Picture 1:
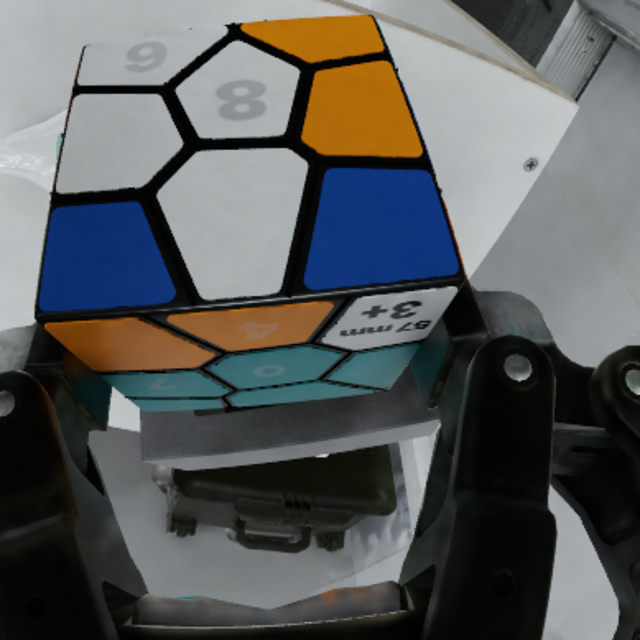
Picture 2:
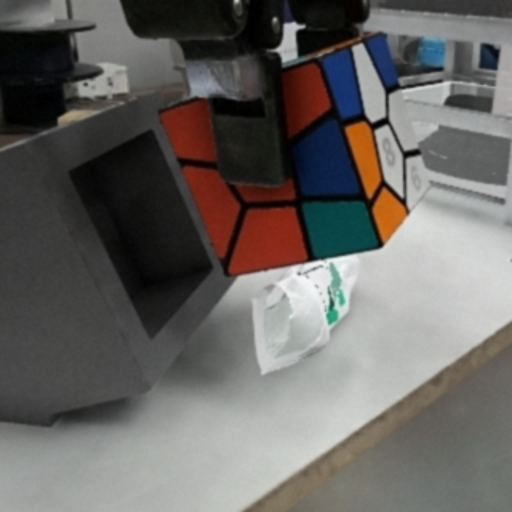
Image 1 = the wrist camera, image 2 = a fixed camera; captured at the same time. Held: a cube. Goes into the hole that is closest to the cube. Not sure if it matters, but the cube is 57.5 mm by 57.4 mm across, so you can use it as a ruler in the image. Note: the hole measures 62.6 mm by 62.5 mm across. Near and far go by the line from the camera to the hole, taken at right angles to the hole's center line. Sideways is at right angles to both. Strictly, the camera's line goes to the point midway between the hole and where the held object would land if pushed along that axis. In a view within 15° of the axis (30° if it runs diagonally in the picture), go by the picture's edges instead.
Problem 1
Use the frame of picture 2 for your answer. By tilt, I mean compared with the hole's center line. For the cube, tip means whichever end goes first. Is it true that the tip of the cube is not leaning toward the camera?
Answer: Yes

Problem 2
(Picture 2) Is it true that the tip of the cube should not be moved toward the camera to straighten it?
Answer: No

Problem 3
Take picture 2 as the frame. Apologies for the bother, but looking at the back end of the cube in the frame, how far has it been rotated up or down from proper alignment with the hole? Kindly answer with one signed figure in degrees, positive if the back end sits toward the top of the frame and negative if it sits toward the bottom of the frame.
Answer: -2°

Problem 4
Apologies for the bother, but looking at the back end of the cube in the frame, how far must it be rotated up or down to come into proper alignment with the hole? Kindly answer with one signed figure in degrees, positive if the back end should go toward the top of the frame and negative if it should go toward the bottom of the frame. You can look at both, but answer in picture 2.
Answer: +2°

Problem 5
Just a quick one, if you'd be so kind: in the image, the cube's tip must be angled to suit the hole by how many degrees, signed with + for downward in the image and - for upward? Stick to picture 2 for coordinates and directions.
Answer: +2°

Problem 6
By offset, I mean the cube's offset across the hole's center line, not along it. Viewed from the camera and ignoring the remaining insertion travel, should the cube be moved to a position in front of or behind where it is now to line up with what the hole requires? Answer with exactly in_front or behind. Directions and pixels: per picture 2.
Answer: behind

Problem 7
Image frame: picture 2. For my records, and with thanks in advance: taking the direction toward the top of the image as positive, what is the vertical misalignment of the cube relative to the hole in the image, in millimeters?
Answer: +10 mm

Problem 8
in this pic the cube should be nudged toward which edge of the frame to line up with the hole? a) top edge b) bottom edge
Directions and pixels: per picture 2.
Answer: b
